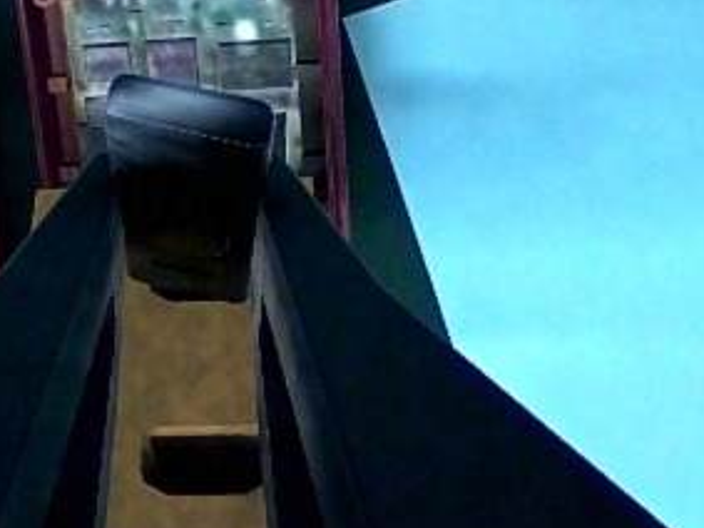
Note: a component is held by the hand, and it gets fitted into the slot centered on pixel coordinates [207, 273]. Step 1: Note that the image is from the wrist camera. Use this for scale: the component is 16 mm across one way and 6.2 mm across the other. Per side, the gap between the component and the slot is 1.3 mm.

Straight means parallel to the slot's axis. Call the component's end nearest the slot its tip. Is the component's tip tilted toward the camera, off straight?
No.
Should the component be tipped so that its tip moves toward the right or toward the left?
Its tip should move toward the right.
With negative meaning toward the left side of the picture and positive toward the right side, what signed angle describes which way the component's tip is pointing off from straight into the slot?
-5.1°
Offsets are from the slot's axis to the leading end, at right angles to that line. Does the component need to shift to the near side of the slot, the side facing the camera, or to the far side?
far
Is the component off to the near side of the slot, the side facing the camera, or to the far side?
near
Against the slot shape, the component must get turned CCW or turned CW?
CCW
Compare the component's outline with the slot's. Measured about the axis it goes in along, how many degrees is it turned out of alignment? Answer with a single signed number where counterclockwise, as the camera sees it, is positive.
-12.4 degrees
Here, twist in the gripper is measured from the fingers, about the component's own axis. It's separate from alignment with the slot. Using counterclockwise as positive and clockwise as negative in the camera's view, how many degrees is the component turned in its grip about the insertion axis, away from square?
-12.6°
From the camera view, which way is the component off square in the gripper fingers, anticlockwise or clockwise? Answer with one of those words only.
clockwise
